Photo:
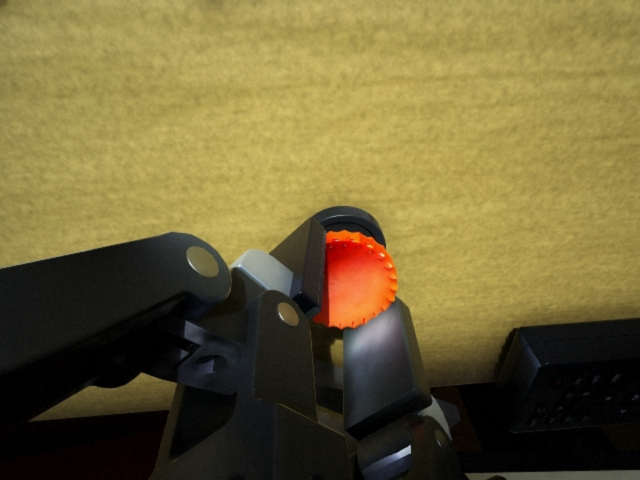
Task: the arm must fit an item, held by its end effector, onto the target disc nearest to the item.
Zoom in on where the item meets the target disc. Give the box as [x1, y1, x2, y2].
[200, 140, 410, 350]
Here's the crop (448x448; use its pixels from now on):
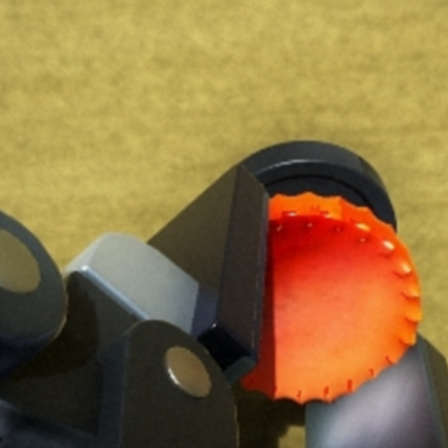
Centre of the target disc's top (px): (303, 241)
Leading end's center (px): (305, 289)
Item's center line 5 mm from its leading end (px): (304, 309)
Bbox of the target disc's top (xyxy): [208, 159, 397, 312]
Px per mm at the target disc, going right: 5.9
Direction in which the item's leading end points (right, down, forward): [0.06, -0.47, 0.88]
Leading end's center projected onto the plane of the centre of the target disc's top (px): (291, 211)
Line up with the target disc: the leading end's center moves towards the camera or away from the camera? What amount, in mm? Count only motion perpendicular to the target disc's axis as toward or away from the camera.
Away, 6.5 mm
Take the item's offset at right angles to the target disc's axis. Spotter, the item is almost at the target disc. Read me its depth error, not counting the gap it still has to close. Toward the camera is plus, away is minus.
+6.5 mm
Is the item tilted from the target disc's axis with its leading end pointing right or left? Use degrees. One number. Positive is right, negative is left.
5.8
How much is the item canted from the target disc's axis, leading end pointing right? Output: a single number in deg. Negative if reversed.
5.8
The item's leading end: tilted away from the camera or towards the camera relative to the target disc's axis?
Away
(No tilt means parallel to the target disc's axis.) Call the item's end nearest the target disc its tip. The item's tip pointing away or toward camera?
away
